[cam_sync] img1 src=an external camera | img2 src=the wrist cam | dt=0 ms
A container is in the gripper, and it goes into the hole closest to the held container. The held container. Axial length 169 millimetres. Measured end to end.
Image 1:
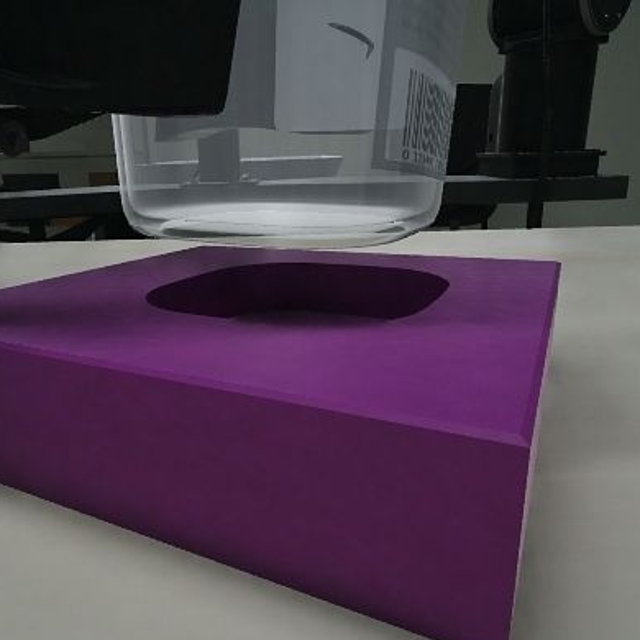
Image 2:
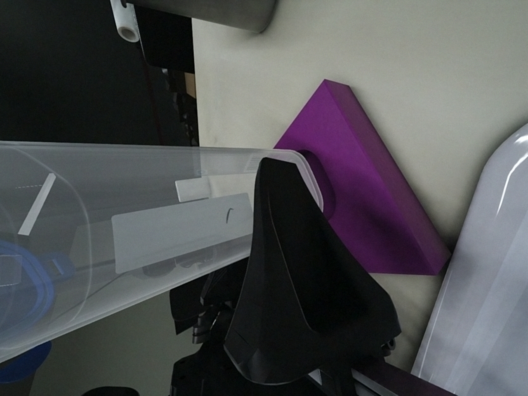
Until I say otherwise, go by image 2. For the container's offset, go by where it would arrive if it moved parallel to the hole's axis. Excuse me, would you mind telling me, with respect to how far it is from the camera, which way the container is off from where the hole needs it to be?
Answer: Too near the camera
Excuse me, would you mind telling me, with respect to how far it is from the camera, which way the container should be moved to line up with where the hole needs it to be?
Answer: Farther from the camera
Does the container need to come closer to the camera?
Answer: No.
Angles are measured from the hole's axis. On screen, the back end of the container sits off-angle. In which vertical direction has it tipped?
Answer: Up
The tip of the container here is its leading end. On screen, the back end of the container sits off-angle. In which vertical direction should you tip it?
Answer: Down
